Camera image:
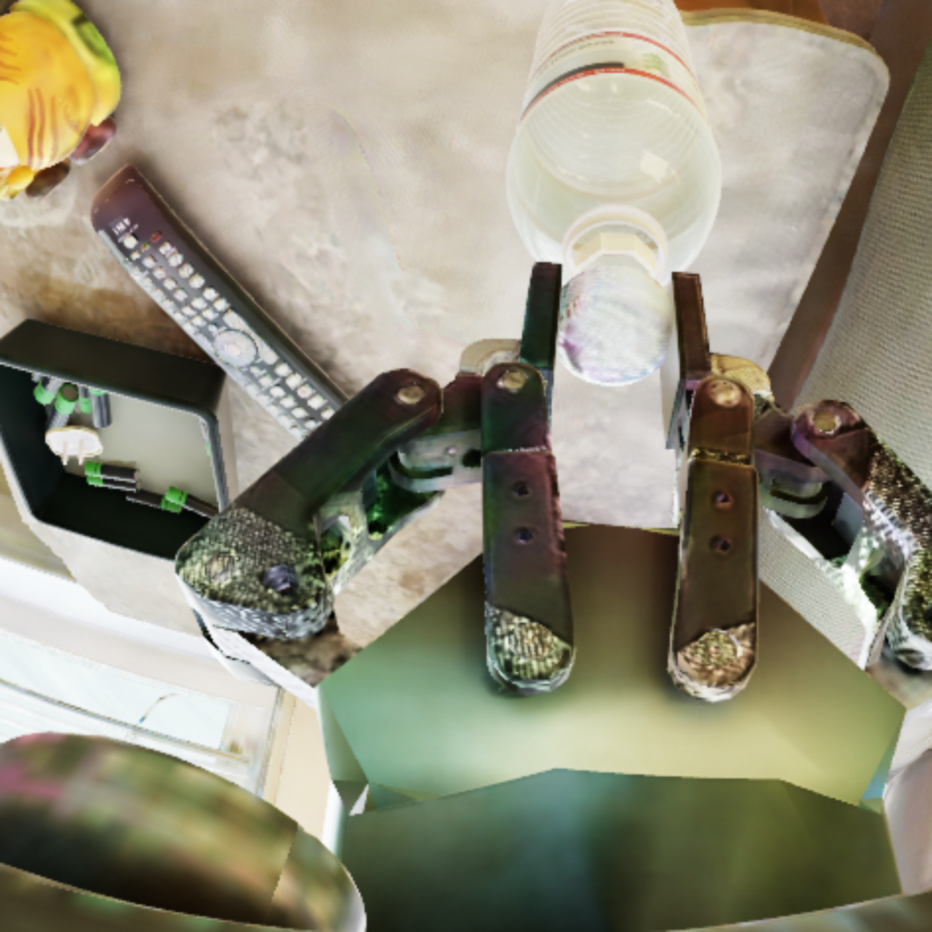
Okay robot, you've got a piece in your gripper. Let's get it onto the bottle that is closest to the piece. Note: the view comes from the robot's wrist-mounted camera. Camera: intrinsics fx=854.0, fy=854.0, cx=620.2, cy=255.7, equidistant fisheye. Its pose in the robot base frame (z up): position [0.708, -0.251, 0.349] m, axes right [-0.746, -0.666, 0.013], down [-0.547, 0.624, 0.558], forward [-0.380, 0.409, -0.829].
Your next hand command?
Move the piece 6 mm away from the camera. Then slide it straight on.

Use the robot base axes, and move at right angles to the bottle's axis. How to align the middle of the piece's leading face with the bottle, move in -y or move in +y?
+y

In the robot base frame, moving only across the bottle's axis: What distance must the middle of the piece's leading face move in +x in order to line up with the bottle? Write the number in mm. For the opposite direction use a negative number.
-5

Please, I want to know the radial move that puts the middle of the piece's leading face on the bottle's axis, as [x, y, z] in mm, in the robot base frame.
[-4.5, 3.9, 0.0]

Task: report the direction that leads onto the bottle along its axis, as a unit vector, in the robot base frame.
[0.00, 0.00, -1.00]

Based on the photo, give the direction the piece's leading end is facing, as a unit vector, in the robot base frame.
[-0.01, 0.01, -1.00]
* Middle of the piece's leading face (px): [612, 313]
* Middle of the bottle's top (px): [615, 283]
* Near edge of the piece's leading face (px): [611, 264]
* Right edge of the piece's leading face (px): [671, 313]
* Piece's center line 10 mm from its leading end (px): [612, 341]
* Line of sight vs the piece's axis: 37 deg
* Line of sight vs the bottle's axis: 36 deg
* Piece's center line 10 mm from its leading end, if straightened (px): [612, 342]
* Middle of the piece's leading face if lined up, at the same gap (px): [616, 333]
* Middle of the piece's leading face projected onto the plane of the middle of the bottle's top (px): [612, 264]
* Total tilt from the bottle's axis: 1 deg
